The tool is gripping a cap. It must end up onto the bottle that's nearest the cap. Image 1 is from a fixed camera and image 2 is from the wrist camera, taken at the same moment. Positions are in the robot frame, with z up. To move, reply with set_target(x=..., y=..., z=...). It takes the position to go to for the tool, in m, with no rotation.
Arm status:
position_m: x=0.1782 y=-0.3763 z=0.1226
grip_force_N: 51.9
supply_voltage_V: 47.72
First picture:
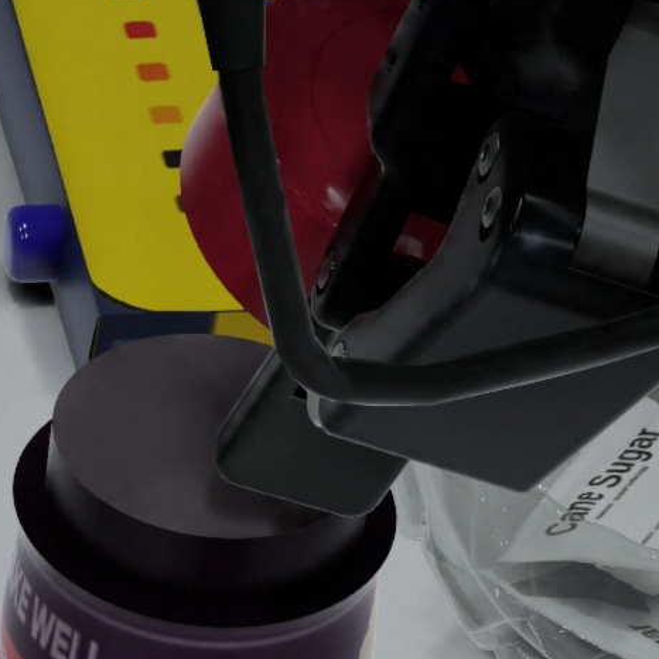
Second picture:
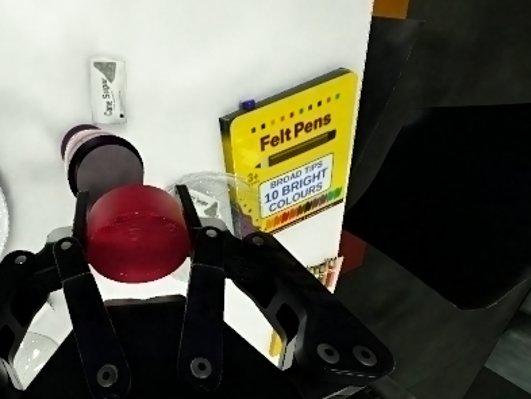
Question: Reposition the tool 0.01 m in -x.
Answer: set_target(x=0.1682, y=-0.3763, z=0.1226)
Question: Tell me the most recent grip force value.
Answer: 51.9 N
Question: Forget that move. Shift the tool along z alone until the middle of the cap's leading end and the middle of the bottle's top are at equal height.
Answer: set_target(x=0.1782, y=-0.3763, z=0.0890)
